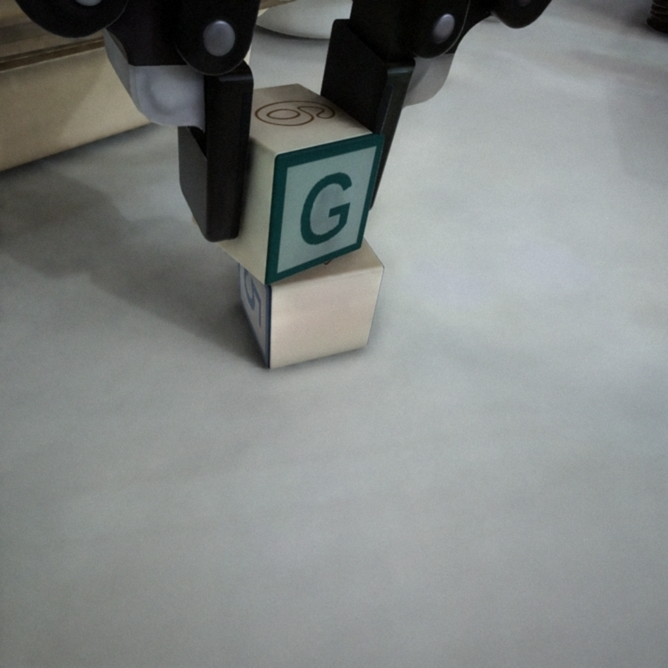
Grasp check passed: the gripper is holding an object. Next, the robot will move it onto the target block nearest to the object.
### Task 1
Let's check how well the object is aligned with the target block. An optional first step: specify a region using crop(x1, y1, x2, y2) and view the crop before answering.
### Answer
crop(60, 0, 460, 400)
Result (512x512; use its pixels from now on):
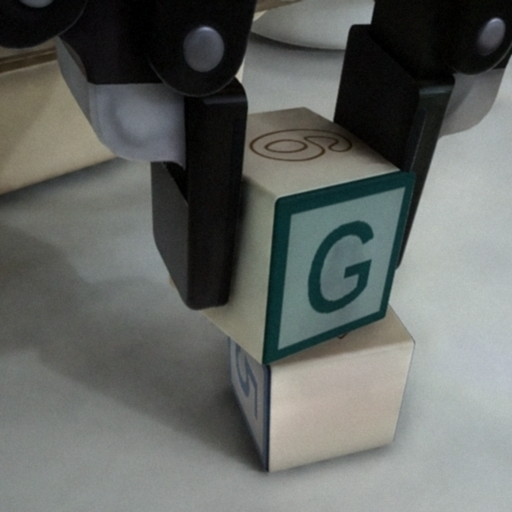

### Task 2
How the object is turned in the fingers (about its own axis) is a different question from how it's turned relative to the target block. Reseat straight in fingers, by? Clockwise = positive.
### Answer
+13°

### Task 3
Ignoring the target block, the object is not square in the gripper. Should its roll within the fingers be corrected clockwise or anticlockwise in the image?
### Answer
Clockwise
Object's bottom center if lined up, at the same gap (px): (319, 294)
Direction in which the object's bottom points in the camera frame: [-0.15, 0.73, 0.66]
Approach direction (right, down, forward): [-0.10, 0.68, 0.72]

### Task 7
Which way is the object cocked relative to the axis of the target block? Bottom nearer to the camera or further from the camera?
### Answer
Nearer

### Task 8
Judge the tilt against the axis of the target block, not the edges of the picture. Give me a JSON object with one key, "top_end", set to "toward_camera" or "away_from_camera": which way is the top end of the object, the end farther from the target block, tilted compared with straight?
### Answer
{"top_end": "away_from_camera"}
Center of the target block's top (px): (318, 307)
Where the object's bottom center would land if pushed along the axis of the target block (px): (277, 315)

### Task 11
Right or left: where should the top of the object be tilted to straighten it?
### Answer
left
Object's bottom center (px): (278, 302)
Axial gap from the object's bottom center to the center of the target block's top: 0.30 cm

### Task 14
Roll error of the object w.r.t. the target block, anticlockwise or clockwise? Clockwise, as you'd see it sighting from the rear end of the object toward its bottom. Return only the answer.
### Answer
Anticlockwise

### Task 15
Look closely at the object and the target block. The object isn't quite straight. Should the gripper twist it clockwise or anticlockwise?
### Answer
clockwise

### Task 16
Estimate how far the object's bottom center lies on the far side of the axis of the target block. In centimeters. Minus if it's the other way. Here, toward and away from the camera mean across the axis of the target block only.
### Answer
-0.36

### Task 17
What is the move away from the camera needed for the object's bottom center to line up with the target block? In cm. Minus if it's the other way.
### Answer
0.36
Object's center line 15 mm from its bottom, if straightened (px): (280, 233)
